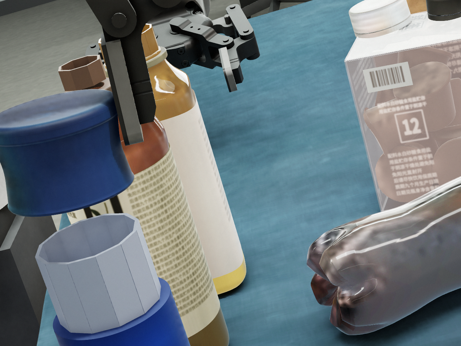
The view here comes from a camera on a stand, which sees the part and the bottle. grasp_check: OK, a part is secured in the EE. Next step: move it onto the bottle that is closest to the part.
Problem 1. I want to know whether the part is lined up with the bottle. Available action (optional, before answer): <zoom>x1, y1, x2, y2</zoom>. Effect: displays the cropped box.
<zoom>0, 80, 250, 330</zoom>
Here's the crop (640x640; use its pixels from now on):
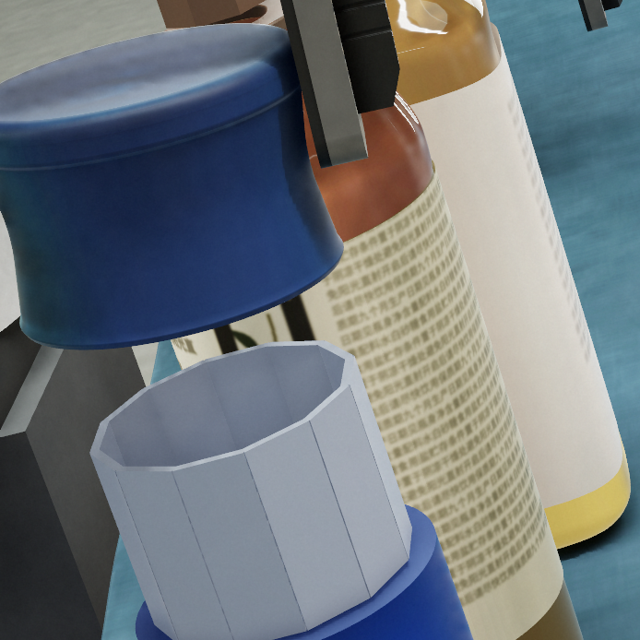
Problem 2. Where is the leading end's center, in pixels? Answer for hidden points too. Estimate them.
[183, 287]
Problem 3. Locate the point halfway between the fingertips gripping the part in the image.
[149, 158]
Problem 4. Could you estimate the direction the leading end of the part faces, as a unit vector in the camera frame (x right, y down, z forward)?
[0.20, 0.94, 0.29]
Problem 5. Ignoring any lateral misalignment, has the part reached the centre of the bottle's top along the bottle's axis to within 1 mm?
No
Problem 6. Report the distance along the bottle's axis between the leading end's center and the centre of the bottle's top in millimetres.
17.3 mm
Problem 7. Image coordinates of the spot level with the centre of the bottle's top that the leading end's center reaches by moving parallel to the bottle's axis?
[222, 395]
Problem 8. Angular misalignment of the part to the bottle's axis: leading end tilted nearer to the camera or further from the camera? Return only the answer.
Nearer
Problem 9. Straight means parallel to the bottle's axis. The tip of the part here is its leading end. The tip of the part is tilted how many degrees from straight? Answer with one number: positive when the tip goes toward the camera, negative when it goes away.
+2.6°
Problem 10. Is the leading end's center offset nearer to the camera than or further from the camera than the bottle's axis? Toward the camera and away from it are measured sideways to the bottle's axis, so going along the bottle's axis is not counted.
Further
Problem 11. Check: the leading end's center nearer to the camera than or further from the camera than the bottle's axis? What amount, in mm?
3.4 mm further
